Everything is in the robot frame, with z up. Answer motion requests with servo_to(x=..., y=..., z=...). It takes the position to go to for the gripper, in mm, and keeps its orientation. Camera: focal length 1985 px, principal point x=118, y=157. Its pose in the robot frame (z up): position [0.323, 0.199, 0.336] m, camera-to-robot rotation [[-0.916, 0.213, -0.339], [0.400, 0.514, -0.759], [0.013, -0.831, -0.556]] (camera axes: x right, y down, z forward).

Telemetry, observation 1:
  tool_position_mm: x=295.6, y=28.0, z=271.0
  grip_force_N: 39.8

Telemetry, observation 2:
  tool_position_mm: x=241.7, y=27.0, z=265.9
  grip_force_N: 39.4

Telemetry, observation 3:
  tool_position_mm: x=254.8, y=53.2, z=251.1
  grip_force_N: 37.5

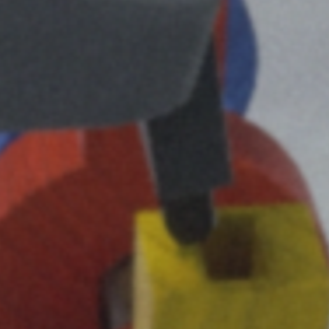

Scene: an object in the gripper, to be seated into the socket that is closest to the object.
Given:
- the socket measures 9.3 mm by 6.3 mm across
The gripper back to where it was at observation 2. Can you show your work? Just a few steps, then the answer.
Now at x=254.8, y=53.2, z=251.1
Move by x=-13.1, y=-26.2, z=14.8
x: 254.8 - 13.1 = 241.7
y: 53.2 - 26.2 = 27.0
z: 251.1 + 14.8 = 265.9
Answer: servo_to(x=241.7, y=27.0, z=265.9)
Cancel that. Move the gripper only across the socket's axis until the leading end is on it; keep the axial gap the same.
servo_to(x=251.3, y=56.2, z=251.1)
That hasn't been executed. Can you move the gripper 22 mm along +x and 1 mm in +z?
servo_to(x=276.8, y=53.2, z=252.1)
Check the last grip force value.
37.5 N
